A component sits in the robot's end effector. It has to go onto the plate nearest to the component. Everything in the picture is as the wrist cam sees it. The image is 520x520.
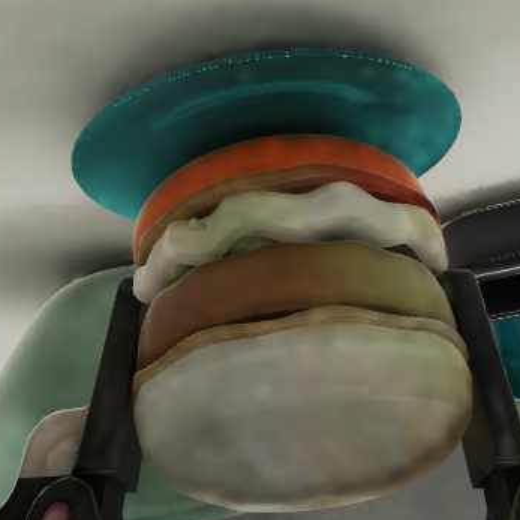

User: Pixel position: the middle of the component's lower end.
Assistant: (281, 220)

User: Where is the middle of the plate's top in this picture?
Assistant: (271, 167)

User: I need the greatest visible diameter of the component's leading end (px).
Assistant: 275 px

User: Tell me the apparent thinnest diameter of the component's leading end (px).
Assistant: 152 px

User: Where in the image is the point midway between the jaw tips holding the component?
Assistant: (293, 259)

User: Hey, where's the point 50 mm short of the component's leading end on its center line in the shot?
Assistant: (309, 442)

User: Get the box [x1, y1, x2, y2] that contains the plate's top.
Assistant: [69, 53, 460, 231]

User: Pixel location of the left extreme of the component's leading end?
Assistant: (144, 238)

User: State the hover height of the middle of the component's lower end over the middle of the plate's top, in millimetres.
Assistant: 11.5 mm

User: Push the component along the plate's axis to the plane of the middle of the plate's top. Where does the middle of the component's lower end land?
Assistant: (276, 180)

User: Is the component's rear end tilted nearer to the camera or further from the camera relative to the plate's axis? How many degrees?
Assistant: nearer, 13 degrees

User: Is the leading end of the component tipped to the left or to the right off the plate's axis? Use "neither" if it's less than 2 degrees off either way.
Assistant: neither

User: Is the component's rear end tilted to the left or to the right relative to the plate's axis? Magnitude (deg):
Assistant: 0 degrees

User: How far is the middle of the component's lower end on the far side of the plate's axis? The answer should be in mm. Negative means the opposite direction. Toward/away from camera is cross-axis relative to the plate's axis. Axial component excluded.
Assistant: 9.8

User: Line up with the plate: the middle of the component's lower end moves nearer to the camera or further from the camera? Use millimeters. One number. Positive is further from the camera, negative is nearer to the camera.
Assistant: -9.8

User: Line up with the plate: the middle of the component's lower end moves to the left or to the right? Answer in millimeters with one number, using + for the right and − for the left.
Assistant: -0.7
